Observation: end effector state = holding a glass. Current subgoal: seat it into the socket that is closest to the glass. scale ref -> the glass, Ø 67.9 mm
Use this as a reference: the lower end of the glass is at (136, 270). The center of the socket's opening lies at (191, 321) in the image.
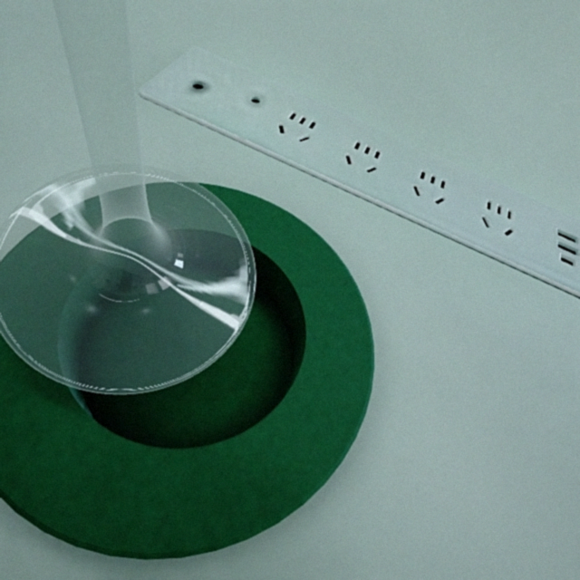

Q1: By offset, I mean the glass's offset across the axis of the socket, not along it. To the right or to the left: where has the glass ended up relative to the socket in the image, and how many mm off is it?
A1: To the left, 13 mm
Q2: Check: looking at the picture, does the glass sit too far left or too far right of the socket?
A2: Too far left
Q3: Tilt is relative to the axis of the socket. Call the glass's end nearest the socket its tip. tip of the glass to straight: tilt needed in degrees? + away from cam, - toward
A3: -9.6°
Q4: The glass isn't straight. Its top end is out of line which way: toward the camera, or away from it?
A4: toward
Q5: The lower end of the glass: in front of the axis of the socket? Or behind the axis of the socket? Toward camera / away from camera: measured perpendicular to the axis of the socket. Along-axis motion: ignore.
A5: behind
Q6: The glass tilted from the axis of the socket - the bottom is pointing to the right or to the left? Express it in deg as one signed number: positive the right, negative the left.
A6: -2.8
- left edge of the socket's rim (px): (57, 341)
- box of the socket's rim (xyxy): [58, 228, 305, 447]
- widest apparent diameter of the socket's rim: 249 px
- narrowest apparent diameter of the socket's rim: 218 px
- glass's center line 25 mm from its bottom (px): (129, 224)
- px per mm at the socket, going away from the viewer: 2.9
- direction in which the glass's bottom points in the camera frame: [-0.30, 0.36, 0.88]
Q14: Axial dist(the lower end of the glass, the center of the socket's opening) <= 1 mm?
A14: no
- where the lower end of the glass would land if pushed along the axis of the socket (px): (142, 296)
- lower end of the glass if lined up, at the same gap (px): (190, 298)
